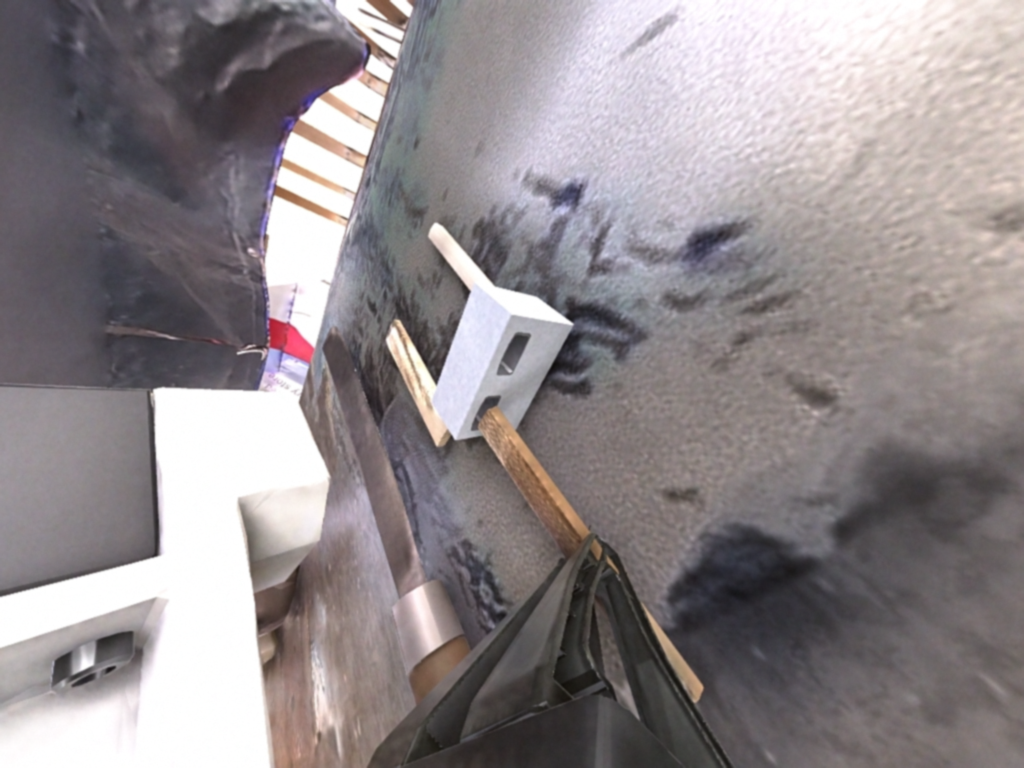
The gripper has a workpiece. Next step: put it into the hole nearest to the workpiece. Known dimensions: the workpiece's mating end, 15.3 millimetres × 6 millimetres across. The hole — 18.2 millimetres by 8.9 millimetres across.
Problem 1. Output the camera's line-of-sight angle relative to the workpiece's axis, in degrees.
71°
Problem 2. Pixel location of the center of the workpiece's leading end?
(486, 417)
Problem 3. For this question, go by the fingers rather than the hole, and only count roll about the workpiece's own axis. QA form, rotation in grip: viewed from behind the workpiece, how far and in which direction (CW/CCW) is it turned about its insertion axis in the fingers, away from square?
22° CCW
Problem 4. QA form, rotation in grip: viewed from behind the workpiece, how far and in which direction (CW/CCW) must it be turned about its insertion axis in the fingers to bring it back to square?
22° CW
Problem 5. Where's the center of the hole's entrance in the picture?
(485, 413)
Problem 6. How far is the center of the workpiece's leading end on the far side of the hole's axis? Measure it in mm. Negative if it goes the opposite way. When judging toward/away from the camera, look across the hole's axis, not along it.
+0.1
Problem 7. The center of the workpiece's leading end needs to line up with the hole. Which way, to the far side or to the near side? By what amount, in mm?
Near side, 0.1 mm
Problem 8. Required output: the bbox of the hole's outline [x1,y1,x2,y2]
[472, 397, 498, 428]
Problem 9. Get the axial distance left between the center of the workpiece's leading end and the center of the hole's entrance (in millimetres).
2.0 mm
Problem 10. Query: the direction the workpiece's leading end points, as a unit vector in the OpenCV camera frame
[-0.57, -0.73, 0.37]
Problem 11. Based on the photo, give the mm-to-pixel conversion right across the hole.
2.2
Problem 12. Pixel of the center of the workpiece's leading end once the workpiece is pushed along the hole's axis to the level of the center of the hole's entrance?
(484, 414)
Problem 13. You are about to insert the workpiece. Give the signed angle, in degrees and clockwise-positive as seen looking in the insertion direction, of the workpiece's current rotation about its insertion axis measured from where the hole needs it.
-10°
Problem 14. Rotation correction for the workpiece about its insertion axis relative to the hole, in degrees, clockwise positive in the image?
+10
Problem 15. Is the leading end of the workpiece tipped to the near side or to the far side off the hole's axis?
Near side
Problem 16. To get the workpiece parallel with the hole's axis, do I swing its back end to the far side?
No
